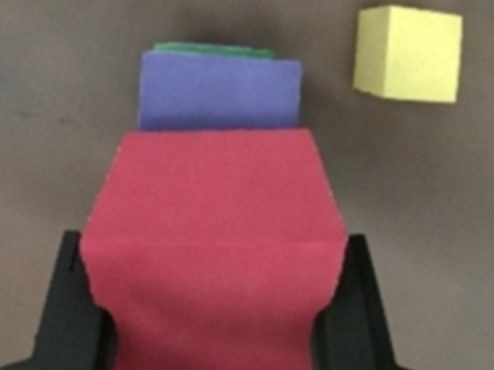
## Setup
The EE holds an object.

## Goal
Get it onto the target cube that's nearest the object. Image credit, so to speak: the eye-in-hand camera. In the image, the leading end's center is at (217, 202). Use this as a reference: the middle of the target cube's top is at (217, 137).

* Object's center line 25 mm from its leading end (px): (216, 249)
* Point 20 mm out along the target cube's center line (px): (220, 150)
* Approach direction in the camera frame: [0.00, -0.11, 0.99]
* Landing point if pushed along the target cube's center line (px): (216, 193)
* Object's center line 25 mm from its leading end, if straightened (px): (222, 230)

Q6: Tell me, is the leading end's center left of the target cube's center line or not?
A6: Yes

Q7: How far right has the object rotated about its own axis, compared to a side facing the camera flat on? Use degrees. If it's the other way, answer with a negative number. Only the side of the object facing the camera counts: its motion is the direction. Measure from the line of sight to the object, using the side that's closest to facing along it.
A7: -2

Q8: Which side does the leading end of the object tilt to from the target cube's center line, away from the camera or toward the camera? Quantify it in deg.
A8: Toward, 15°

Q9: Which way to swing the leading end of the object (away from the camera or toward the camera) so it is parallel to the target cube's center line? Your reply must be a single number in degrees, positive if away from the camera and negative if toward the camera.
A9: 15

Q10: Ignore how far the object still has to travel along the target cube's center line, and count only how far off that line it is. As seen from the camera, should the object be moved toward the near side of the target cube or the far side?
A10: near

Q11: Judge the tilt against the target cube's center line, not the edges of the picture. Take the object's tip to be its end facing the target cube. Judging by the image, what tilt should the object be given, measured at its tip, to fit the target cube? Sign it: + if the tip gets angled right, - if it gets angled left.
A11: -7°

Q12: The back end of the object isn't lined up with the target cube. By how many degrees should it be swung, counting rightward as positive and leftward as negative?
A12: +7°

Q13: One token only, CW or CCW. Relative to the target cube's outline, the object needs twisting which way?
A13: CW

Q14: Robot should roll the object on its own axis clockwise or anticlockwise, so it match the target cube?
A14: clockwise
